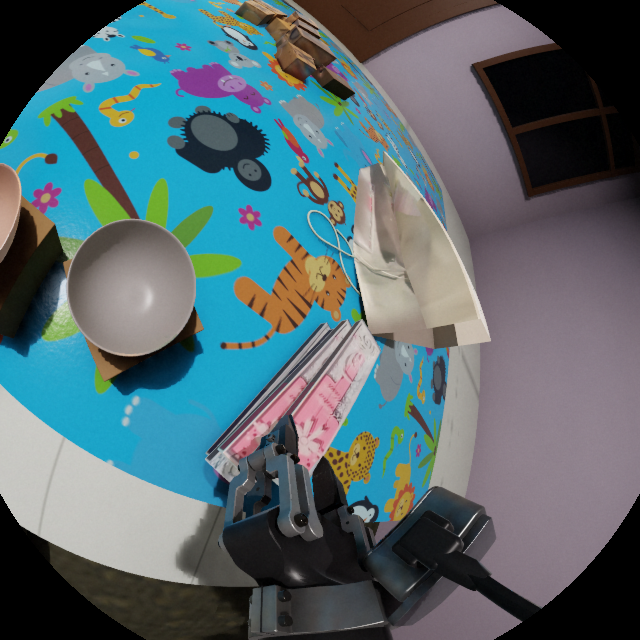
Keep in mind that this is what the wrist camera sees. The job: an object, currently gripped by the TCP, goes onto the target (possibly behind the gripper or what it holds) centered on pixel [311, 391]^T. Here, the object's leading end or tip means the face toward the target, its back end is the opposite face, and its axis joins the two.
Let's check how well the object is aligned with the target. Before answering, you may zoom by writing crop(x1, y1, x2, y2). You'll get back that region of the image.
crop(140, 260, 480, 600)
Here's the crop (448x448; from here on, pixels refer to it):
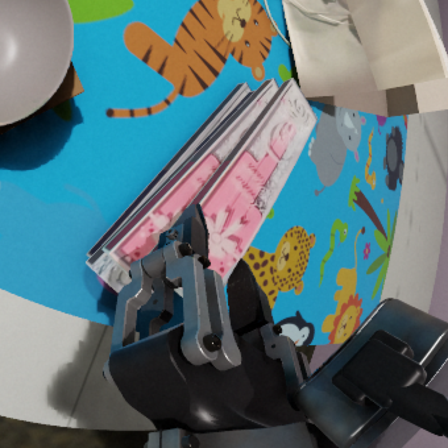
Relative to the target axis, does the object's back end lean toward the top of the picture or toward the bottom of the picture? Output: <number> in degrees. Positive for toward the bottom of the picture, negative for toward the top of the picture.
-10
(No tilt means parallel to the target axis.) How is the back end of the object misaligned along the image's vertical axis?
Tilted up
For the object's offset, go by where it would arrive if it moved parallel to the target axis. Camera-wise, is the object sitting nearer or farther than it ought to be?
farther
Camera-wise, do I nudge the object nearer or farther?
nearer
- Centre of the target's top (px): (225, 173)
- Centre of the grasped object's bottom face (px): (249, 174)
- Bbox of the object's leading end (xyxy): [142, 81, 308, 309]
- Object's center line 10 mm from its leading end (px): (259, 172)
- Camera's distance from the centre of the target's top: 25.1 cm
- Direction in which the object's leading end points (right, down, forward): [-0.70, 0.33, 0.63]
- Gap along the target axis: 15 mm
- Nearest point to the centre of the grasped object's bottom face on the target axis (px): (240, 174)
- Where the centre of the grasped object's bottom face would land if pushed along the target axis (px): (235, 173)
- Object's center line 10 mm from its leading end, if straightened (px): (260, 174)
